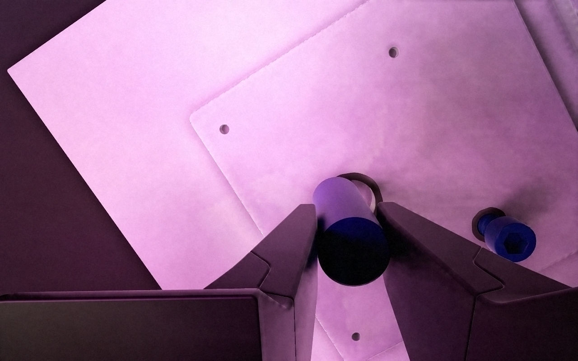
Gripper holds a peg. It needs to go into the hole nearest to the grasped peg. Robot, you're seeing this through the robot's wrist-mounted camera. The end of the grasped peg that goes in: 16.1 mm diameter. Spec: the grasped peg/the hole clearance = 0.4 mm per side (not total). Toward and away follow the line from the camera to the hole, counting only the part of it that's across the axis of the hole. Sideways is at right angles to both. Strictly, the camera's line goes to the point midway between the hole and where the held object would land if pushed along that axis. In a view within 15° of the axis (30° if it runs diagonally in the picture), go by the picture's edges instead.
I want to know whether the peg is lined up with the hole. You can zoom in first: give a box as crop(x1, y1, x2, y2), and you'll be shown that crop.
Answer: crop(250, 110, 410, 270)
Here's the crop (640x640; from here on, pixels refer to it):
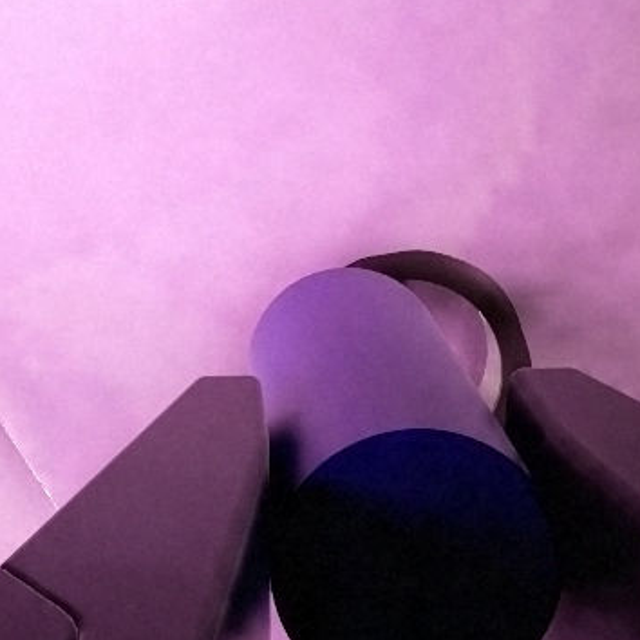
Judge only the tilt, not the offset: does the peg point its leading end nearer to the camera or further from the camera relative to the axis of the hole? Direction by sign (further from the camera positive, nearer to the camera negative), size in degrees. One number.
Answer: 0.5
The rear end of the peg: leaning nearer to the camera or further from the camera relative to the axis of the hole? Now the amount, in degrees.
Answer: nearer, 0.5 degrees
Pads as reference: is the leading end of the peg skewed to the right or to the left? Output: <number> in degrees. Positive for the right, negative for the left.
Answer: 0.0
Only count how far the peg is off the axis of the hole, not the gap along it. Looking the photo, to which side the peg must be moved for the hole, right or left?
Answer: Right
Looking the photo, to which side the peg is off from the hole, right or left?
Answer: Left
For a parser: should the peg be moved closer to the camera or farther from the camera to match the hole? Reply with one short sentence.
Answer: It should be moved farther from the camera.
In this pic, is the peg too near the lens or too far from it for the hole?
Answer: Too near
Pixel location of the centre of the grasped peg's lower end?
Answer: (345, 361)
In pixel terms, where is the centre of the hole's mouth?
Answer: (404, 375)
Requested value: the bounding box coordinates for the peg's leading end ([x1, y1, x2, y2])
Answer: [248, 266, 442, 454]
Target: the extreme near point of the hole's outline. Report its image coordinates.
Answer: (368, 286)
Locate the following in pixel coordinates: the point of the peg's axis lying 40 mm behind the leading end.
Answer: (401, 517)
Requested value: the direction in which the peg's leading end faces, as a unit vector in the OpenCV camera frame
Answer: [0.02, -0.19, 0.98]
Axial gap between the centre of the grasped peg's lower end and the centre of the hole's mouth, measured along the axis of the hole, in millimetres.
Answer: 7.2 mm
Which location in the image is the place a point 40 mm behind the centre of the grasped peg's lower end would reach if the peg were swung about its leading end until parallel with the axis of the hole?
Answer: (399, 524)
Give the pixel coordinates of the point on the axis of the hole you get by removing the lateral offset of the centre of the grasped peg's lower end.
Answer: (414, 397)
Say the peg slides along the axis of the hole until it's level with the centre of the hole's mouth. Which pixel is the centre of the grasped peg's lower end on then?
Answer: (338, 341)
